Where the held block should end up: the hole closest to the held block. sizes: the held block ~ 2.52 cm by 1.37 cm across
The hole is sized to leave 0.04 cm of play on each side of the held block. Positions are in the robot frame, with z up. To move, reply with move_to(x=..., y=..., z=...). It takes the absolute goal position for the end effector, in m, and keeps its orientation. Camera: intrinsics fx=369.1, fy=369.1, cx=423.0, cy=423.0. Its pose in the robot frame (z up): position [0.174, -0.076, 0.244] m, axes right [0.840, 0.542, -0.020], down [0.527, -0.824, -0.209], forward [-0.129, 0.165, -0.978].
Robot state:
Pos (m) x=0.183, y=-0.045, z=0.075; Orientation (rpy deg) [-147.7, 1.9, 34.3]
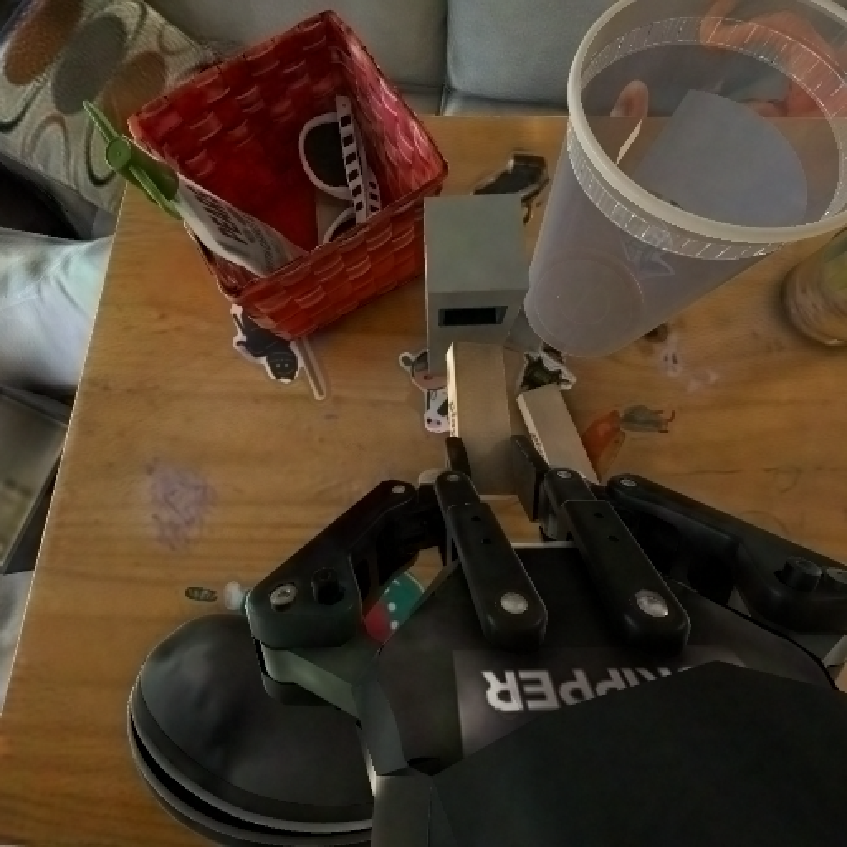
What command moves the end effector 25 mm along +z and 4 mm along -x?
move_to(x=0.179, y=-0.045, z=0.100)
